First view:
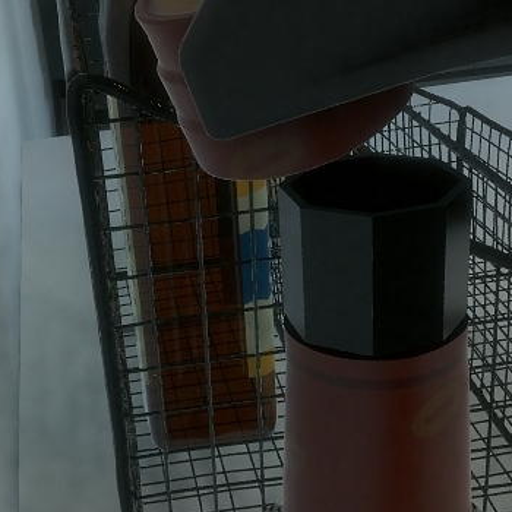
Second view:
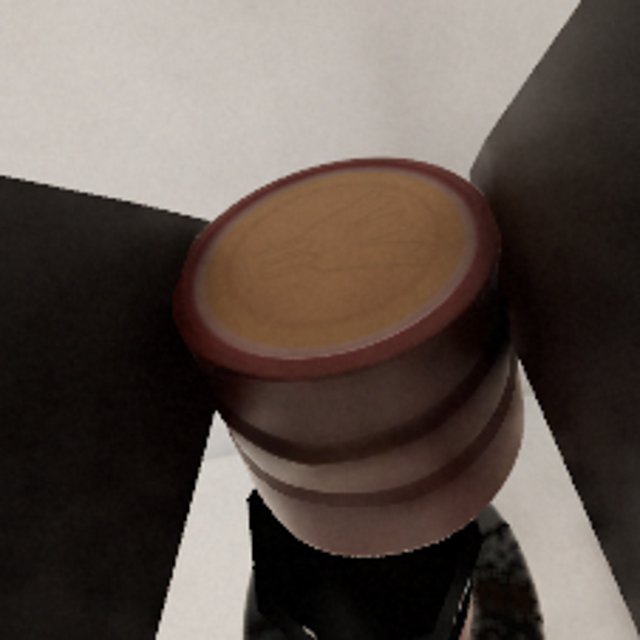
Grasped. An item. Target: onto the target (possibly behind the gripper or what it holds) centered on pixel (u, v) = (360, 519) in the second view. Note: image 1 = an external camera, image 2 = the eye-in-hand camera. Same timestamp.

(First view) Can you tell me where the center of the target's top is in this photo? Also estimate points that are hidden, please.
[373, 182]
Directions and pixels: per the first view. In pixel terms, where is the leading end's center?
[306, 125]
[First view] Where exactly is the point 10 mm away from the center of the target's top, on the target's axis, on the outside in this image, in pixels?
[373, 112]
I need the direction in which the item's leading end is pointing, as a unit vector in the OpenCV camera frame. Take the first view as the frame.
[0.38, 0.76, 0.53]
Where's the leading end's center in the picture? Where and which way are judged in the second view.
[381, 409]
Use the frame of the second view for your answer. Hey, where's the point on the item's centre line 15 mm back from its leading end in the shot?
[352, 313]
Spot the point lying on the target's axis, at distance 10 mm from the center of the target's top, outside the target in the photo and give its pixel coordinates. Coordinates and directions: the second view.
[352, 495]
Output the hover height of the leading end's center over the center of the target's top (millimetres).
8
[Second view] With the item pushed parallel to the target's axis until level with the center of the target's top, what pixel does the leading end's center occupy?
[384, 434]
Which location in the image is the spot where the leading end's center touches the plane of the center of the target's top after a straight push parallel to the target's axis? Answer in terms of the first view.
[308, 179]
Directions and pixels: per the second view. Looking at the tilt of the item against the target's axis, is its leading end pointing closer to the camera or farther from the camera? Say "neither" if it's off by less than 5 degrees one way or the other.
Closer
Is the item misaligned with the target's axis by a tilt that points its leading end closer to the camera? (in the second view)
Yes
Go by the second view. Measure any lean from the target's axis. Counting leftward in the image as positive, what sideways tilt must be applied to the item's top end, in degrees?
-4°
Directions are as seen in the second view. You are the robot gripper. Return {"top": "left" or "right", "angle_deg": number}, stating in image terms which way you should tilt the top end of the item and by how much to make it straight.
{"top": "right", "angle_deg": 4}
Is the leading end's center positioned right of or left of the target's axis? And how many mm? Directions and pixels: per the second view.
5 mm right
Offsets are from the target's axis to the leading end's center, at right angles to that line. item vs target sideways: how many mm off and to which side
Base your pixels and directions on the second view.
5 mm, right
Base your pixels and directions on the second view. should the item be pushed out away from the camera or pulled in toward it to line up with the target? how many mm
pulled in toward the camera, 8 mm
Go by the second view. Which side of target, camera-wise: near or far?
Far.
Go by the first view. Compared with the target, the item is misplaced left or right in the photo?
Left
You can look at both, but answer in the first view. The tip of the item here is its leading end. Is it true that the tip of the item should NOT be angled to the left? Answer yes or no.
no
